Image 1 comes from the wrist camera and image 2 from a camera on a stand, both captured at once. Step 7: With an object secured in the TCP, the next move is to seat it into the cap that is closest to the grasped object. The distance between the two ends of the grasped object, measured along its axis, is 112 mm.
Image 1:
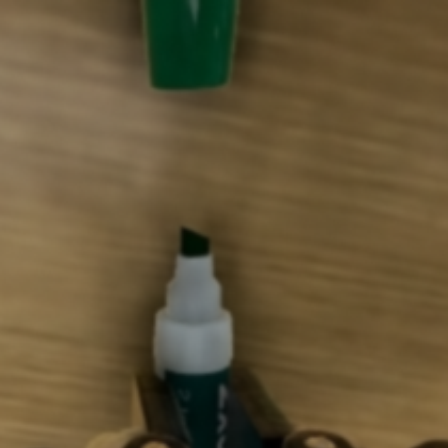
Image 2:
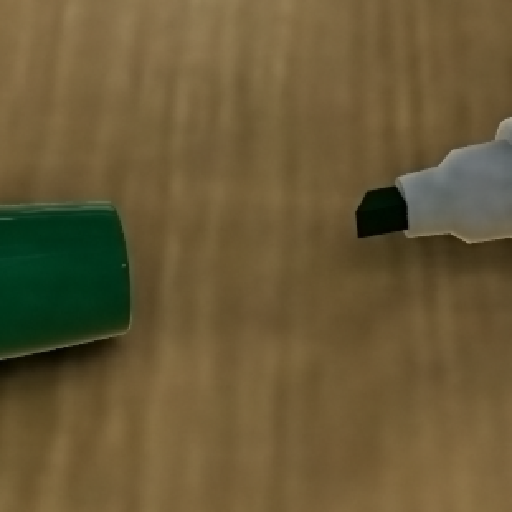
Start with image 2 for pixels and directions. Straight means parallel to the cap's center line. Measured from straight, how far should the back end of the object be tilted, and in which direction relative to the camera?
4°, away from the camera
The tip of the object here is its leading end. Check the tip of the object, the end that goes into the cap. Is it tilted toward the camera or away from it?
Away from it
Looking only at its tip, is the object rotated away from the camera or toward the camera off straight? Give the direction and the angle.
Away from the camera, 4°
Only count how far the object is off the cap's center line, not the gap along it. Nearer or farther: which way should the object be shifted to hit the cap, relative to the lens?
Farther
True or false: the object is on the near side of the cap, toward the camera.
True
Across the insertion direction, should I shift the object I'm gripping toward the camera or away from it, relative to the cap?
I should shift it away from the camera.
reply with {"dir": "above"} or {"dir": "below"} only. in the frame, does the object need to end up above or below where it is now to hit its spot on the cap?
{"dir": "below"}
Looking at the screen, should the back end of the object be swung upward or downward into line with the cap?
downward
